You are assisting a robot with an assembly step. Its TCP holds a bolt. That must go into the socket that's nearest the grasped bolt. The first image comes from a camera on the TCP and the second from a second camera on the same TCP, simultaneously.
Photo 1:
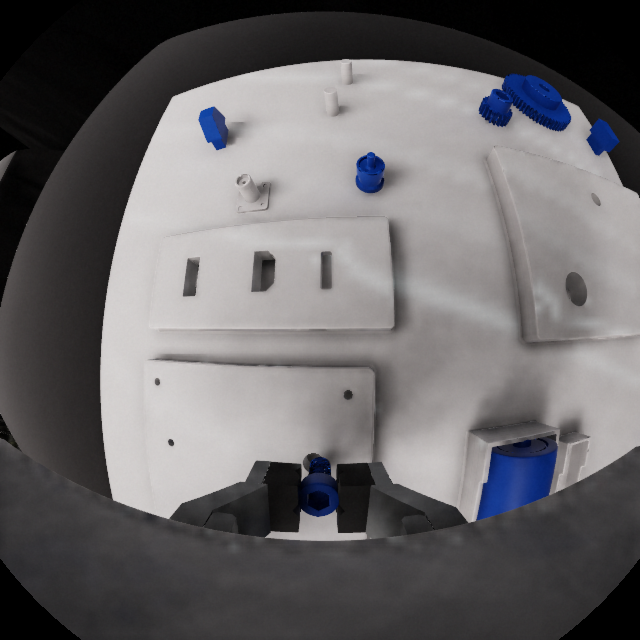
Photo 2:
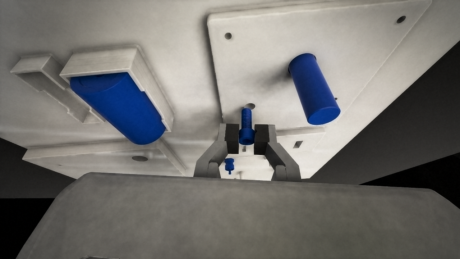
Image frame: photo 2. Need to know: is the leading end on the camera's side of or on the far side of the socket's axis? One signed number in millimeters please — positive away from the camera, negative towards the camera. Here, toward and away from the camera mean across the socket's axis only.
+0.3
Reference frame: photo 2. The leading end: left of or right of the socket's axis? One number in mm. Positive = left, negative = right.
+3.0
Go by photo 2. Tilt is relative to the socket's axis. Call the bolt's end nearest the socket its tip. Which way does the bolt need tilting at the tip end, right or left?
Left
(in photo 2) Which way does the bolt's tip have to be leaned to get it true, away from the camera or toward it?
Toward
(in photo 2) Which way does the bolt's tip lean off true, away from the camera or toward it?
Away
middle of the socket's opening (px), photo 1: [313, 463]
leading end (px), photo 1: [320, 465]
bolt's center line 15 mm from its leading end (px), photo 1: [319, 482]
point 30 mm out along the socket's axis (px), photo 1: [299, 496]
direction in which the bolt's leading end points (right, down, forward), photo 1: [0.02, 0.13, 0.99]
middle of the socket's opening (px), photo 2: [249, 106]
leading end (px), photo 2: [246, 111]
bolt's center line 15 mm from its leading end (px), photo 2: [246, 126]
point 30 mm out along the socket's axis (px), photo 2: [254, 138]
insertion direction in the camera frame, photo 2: [-0.06, -0.85, 0.53]
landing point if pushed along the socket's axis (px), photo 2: [246, 107]
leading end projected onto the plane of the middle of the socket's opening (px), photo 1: [321, 462]
